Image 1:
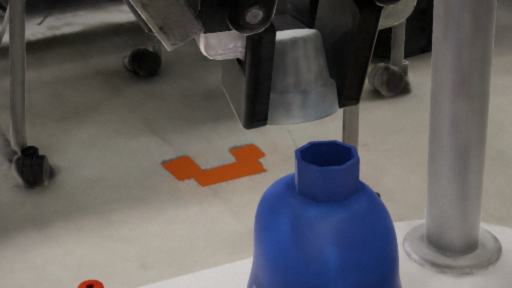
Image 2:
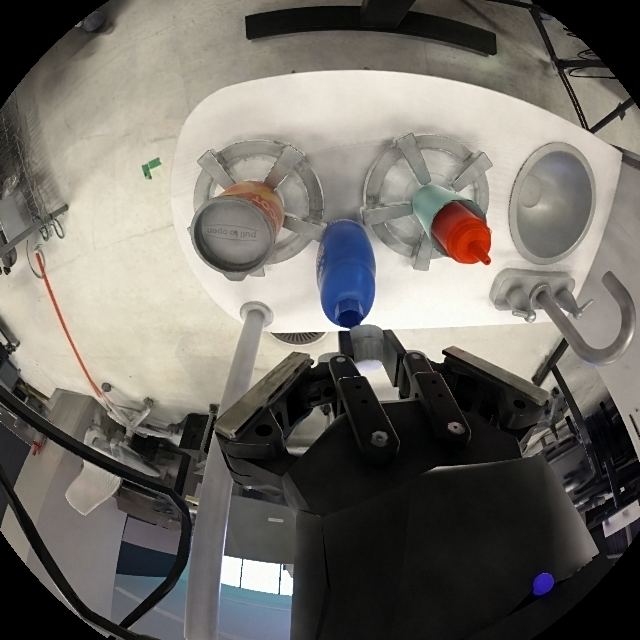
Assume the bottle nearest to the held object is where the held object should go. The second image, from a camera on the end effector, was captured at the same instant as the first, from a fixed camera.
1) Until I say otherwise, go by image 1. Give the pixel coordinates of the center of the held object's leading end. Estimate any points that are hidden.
(296, 115)
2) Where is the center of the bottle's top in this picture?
(327, 154)
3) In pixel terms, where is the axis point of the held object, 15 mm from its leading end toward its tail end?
(289, 63)
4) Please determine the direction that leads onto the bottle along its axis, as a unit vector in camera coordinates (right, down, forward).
[0.02, 0.89, 0.45]
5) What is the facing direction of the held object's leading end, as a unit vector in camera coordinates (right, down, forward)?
[0.14, 0.96, 0.23]
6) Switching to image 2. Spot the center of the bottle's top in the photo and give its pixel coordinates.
(349, 318)
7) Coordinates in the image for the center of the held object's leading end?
(364, 333)
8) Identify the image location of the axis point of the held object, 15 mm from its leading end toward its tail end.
(366, 354)
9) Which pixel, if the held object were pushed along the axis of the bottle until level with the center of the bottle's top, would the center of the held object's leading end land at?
(362, 320)
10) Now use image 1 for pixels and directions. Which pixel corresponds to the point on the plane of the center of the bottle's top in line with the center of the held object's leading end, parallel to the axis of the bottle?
(296, 158)
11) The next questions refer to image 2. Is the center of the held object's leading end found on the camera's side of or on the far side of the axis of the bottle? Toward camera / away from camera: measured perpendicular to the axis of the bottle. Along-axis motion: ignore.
far side
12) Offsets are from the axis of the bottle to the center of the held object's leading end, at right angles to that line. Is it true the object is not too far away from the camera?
No
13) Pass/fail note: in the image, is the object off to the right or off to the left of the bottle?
Off to the right
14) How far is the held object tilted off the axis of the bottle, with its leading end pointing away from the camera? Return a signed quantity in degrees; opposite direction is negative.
-15
